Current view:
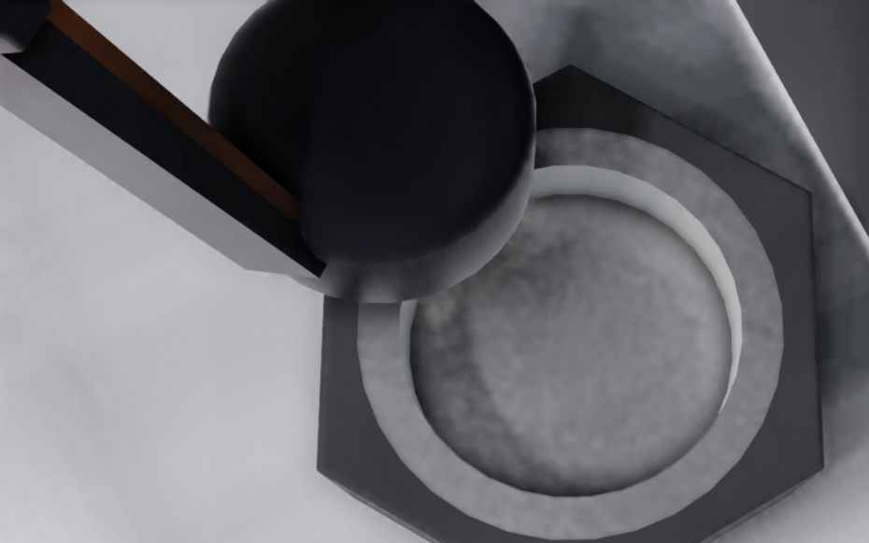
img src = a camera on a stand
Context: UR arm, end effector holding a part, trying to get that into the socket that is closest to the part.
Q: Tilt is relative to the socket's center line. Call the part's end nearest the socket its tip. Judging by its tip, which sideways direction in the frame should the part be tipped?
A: Right
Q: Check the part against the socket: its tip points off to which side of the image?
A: Left
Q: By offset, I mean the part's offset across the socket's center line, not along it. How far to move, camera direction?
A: 28.9 mm toward the camera.
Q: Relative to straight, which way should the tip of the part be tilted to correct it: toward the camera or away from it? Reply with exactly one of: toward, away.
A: away
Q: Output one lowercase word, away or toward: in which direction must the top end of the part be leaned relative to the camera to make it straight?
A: toward
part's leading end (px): x=382, y=165
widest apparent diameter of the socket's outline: 344 px
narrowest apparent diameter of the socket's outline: 329 px
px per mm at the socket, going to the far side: 6.7
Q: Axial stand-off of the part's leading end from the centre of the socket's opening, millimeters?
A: Unclear when looking along the axis: probably 0 to 15 mm. A side view would settle it.
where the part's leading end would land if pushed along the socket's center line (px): x=387, y=176
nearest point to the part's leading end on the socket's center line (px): x=570, y=318
